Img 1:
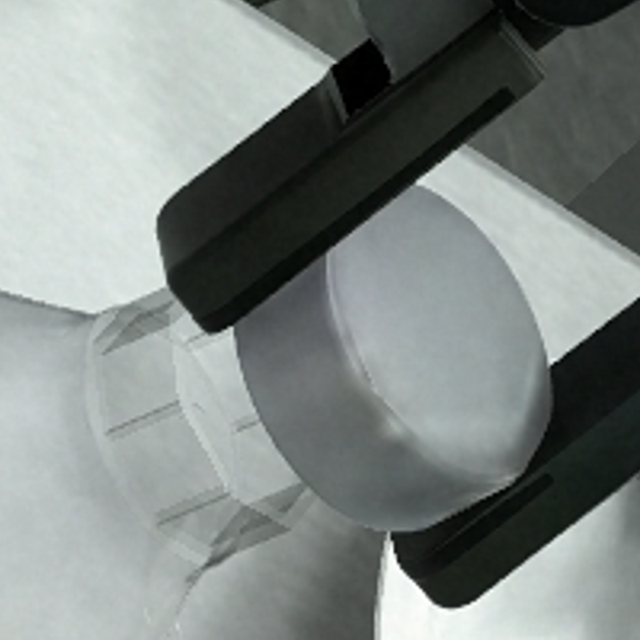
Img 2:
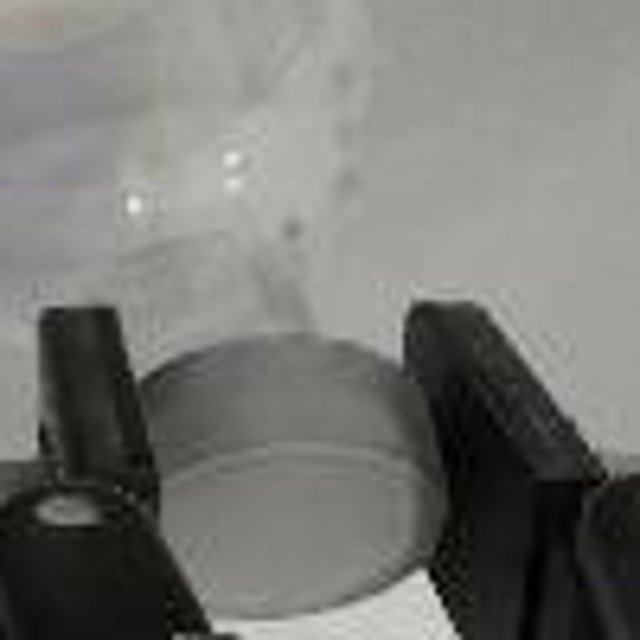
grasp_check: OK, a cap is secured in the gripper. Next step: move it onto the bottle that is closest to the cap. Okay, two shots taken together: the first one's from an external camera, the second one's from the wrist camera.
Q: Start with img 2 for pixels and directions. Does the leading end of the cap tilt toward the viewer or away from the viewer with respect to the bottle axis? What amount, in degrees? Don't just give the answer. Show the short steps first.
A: Leading end at (262, 427)
10 mm back along its center line: (277, 522)
If it were straight, that would be at (292, 514)
The difference has a component of 4.8 px away from the viewer
At about 6.82 px/mm, that's 4.8 / 6.82 = 0.7 mm
Its back end leans asin(0.7 / 10) = 4° that way, so its leading end points toward the viewer
Final answer: Toward, 4 degrees
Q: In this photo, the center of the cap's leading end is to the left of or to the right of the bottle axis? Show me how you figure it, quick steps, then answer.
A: Leading end at (262, 427), bottle at (205, 392)
Gap along the axis ≈ 7.5 mm
Pushed straight on, it lands at (242, 367)
Its miss has a component of 43.1 px to the right
Scale that way ≈ 10.68 px/mm
Offset = 43.1 / 10.68 = 4.0 mm
Final answer: Right
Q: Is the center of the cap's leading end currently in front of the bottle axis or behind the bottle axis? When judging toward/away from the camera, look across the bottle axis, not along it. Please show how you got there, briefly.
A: Img 2: leading end at (262, 427), bottle at (205, 392)
Img 1: leading end at (344, 381), bottle at (247, 399)
Let g be the gap along the axis, d the offset away from img 2's camera, and s the offset to the right in img 2
s ≈ 4.0 mm
In img 2 it looks 4.5 mm out along the axis: 0.77 g + 0.64 d - 0.01 s = 4.5
In img 1 it looks 8.5 mm out along the axis: 0.89 g - 0.35 d + 0.29 s = 8.5
Solving: g = 7.5 mm, d = -1.9 mm
Final answer: In front
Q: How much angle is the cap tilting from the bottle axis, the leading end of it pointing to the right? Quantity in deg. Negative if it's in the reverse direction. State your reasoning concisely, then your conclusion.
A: Leading end at (262, 427)
10 mm back along its center line: (277, 522)
If it were straight, that would be at (292, 514)
The difference has a component of 16.7 px to the left
At about 11.58 px/mm, that's 16.7 / 11.58 = 1.4 mm
Its back end leans asin(1.4 / 10) = 8° that way, so its leading end points to the right
Final answer: 8
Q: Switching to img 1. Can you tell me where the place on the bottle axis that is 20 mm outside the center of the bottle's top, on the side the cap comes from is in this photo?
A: (434, 318)
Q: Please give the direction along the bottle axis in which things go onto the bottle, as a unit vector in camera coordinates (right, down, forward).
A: [-0.82, 0.37, 0.43]
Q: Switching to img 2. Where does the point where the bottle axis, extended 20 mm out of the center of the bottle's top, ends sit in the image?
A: (259, 562)
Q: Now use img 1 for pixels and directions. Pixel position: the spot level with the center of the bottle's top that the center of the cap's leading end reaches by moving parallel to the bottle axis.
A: (275, 411)
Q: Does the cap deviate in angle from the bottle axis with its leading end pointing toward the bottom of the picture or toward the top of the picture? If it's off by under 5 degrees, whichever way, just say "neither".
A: neither
